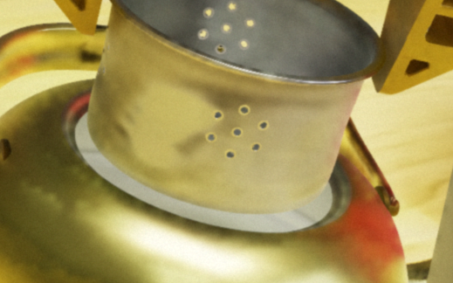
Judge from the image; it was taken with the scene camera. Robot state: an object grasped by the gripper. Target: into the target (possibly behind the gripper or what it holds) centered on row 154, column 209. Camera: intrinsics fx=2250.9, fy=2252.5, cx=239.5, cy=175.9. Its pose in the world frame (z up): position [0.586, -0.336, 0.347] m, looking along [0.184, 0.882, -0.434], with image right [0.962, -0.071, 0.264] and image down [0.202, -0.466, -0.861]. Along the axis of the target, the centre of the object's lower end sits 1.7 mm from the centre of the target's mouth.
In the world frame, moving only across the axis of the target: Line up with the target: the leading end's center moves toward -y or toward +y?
+y
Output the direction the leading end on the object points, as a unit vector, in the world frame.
[0.00, -0.01, -1.00]
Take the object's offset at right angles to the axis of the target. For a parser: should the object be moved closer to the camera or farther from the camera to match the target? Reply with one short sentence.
It should be moved farther from the camera.
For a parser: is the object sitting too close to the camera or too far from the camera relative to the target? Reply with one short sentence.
It is too close to the camera.
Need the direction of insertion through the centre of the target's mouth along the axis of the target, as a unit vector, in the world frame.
[0.00, 0.00, -1.00]
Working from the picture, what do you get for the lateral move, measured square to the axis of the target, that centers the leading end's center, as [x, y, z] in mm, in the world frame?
[2.3, 7.4, 0.0]
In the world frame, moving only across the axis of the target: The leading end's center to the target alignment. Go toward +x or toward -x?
+x
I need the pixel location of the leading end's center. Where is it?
(204, 159)
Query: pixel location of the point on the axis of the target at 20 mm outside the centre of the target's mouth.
(228, 87)
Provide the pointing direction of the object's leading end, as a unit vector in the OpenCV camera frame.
[-0.26, 0.86, 0.43]
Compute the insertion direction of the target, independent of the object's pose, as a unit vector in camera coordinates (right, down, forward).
[-0.26, 0.86, 0.43]
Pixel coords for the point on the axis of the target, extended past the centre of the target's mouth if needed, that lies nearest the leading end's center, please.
(210, 148)
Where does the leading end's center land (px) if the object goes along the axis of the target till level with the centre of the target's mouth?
(202, 165)
